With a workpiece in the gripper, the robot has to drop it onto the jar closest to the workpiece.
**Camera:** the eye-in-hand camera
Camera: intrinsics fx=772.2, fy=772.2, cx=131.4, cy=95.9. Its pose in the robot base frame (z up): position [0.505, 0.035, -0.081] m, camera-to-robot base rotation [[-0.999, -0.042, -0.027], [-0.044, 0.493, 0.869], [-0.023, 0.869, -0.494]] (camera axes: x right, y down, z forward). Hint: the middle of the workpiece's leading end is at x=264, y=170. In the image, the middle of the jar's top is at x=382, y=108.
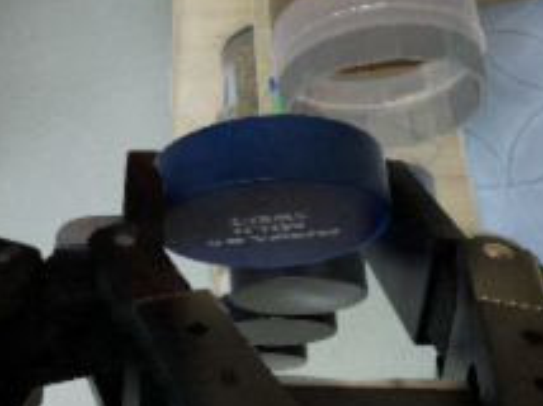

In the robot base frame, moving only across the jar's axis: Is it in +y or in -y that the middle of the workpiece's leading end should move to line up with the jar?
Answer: -y
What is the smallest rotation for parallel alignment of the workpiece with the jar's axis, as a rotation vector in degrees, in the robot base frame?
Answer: [-2, 1, 0]
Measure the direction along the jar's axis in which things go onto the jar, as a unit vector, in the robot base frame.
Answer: [0.00, 0.00, -1.00]
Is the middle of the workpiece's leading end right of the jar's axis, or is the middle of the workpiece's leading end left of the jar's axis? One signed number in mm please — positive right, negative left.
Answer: -25.6
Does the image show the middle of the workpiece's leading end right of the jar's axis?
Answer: No
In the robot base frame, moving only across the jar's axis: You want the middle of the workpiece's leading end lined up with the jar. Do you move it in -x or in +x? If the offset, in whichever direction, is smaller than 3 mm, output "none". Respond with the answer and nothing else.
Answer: -x
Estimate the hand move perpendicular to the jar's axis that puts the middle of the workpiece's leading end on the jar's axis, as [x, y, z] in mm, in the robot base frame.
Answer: [-24.8, -6.3, 0.0]
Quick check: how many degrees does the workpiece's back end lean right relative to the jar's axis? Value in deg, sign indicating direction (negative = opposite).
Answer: 2
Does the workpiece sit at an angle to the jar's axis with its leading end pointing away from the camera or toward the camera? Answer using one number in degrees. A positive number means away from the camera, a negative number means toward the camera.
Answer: 1
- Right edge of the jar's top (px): x=489, y=98
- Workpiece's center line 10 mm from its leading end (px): x=269, y=215
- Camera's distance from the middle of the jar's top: 17.3 cm
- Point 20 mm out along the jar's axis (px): x=396, y=196
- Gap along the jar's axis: 12.6 mm
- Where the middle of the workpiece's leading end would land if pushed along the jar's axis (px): x=261, y=118
